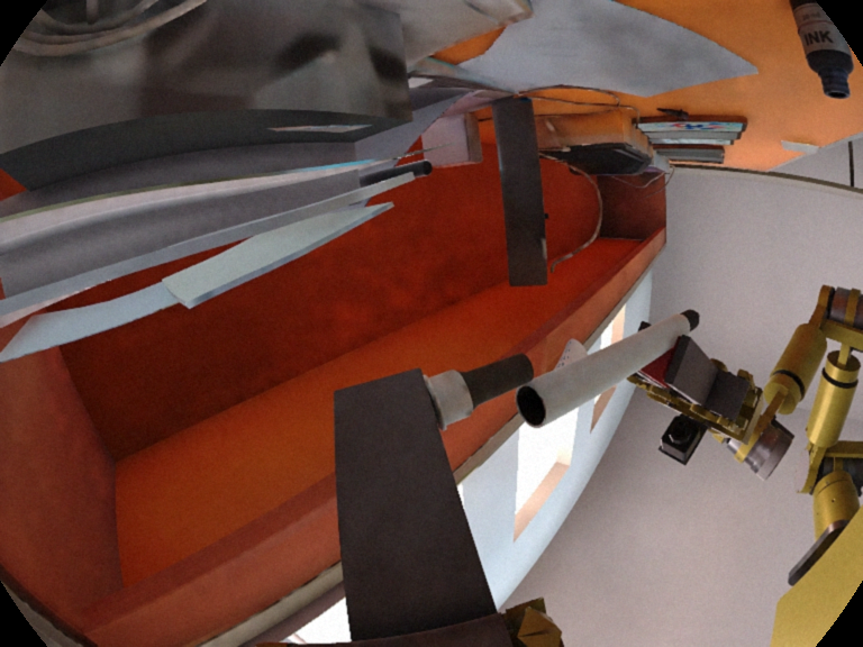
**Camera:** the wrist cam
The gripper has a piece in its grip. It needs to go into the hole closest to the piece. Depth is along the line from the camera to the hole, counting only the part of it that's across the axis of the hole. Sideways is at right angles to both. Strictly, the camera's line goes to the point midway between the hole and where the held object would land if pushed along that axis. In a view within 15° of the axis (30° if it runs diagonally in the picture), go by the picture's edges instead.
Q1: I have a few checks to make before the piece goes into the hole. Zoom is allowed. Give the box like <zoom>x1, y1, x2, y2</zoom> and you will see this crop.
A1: <zoom>370, 230, 610, 470</zoom>
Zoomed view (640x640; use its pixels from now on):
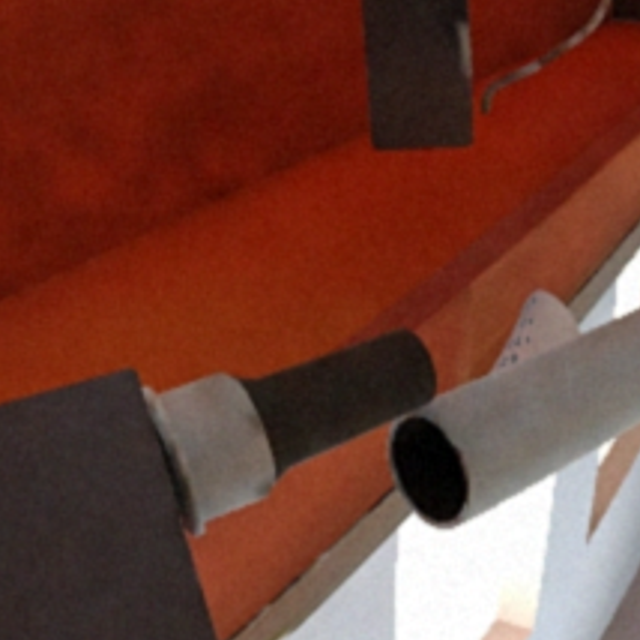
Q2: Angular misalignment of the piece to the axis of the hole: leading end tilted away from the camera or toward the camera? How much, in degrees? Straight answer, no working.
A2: toward, 13°
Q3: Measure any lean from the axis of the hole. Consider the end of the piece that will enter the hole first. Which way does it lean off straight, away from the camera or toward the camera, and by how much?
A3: Toward the camera, 13°
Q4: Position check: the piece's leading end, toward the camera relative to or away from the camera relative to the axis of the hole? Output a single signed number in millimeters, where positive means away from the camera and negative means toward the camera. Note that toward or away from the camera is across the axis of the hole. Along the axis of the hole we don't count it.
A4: -13
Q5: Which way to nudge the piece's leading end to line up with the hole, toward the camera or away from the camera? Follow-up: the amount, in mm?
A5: away, 13 mm
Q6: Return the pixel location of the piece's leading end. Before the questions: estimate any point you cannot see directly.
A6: (418, 364)
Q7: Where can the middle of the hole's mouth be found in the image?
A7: (426, 470)
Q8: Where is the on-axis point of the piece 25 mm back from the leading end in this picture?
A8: (189, 455)
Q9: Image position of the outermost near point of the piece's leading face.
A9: (433, 354)
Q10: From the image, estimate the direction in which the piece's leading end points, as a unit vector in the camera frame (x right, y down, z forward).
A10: [0.93, -0.31, 0.19]
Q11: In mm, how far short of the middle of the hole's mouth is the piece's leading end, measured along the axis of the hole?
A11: 5 mm
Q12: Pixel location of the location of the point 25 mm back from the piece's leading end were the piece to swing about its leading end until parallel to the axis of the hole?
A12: (203, 446)
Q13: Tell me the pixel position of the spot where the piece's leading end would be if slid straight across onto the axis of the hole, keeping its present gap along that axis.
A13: (394, 485)
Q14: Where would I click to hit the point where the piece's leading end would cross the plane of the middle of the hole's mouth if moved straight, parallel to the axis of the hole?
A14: (452, 350)
